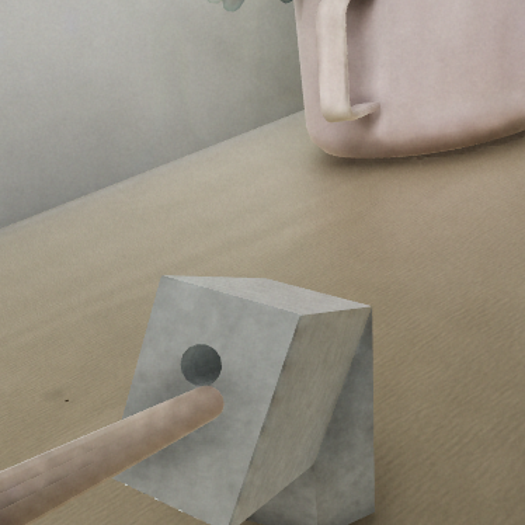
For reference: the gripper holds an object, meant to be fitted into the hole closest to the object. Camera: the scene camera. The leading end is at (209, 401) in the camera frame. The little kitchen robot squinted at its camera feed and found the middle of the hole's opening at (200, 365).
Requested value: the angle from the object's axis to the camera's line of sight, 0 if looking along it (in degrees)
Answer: 25.7
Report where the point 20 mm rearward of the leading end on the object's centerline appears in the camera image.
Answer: (123, 443)
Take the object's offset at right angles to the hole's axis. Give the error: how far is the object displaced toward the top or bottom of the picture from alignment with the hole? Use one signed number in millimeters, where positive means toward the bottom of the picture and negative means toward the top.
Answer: +4.5 mm
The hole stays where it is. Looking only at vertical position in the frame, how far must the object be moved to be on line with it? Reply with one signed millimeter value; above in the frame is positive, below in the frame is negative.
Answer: +4.5 mm
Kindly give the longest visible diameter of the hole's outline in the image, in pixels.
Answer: 43
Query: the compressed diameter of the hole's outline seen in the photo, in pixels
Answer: 40
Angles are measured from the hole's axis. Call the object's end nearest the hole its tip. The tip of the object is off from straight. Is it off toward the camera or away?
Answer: toward
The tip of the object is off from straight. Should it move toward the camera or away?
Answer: away
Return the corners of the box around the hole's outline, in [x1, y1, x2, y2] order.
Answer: [180, 344, 221, 386]
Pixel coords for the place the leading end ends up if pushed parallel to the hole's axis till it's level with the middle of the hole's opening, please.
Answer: (234, 392)
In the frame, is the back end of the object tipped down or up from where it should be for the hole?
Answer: down
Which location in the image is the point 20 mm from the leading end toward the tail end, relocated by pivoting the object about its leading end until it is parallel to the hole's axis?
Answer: (130, 429)
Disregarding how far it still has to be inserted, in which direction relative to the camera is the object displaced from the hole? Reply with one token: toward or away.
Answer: toward
